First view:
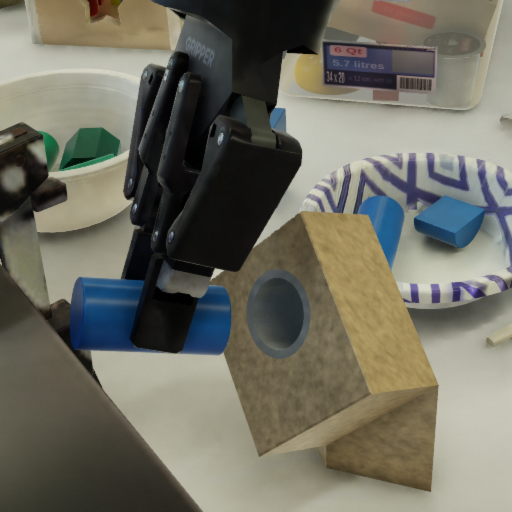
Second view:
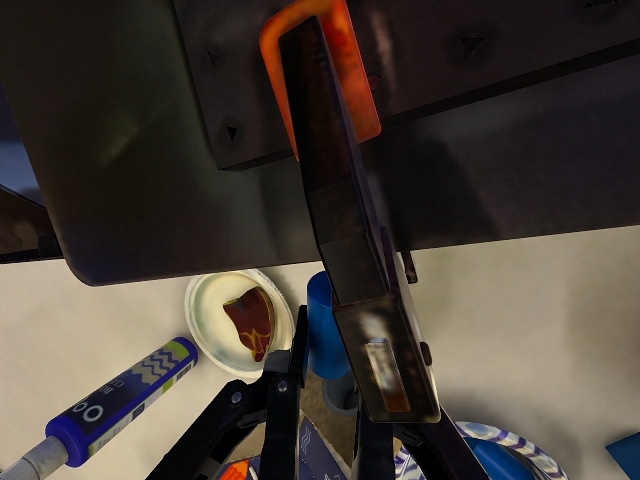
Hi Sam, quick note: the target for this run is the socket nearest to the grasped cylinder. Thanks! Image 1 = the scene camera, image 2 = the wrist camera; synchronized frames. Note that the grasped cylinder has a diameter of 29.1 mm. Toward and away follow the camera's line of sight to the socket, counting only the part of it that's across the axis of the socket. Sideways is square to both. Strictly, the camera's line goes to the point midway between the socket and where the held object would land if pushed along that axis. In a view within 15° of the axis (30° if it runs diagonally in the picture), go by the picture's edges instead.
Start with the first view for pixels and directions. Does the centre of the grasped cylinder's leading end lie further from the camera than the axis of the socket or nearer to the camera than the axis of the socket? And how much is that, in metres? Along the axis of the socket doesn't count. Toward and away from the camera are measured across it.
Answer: 0.0007 m further
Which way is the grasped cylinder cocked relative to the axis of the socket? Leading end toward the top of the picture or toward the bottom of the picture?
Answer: down
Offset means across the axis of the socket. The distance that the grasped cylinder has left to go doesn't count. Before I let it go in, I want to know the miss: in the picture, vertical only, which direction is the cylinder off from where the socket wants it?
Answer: Down
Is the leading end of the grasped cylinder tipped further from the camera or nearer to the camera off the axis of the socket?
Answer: nearer
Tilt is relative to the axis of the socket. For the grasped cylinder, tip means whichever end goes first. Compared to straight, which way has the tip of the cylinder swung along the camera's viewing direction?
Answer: Toward the camera
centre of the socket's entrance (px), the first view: [277, 313]
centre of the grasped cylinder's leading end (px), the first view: [220, 320]
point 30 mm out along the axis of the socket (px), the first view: [227, 315]
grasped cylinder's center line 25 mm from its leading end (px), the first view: [162, 317]
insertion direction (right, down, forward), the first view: [0.71, 0.01, 0.70]
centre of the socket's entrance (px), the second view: [347, 384]
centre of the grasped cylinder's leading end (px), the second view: [329, 357]
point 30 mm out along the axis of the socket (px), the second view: [331, 363]
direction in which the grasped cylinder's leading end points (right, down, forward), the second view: [-0.02, 0.86, 0.52]
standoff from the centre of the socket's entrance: 0.0332 m
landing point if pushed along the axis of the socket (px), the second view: [346, 381]
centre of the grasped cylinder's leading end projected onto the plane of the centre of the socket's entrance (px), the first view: [276, 318]
